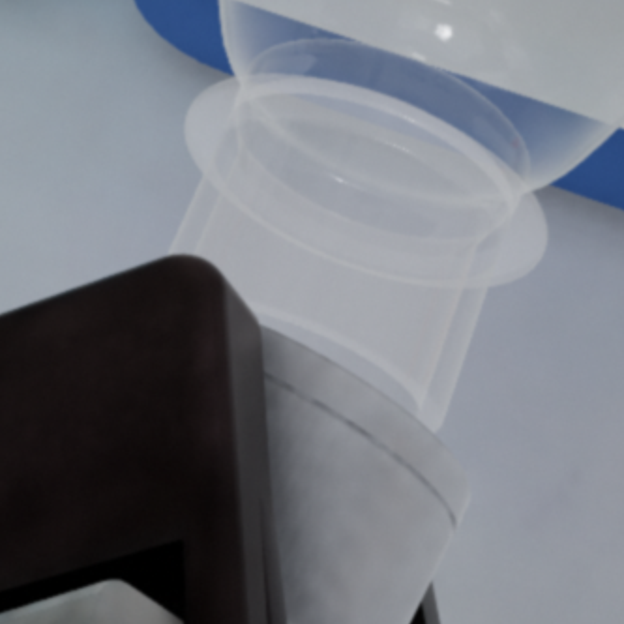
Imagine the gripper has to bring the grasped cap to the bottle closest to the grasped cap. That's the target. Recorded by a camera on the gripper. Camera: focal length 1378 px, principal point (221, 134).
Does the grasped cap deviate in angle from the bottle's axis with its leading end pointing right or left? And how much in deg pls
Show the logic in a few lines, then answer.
Leading end at (280, 403)
10 mm back along its center line: (221, 516)
If it were straight, that would be at (233, 521)
The difference has a component of 13.1 px left
At about 13.16 px/mm, that's 13.1 / 13.16 = 1.0 mm
Its rear end leans asin(1.0 / 10) = 6° that way, so its leading end points right
So: right, 6°

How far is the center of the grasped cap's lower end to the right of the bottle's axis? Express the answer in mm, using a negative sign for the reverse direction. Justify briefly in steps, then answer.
Leading end at (280, 403), bottle at (288, 371)
Gap along the axis ≈ 2.6 mm
Pushed straight on, it lands at (291, 373)
Its miss has a component of 3.8 px right
Scale that way ≈ 12.55 px/mm
Offset = 3.8 / 12.55 = 0.3 mm
So: 0.3

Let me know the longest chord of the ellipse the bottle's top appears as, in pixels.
320 px

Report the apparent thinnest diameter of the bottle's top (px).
95 px

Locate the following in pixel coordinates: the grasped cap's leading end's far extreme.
(262, 448)

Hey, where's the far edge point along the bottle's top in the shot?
(272, 411)

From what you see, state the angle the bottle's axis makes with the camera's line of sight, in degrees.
73°
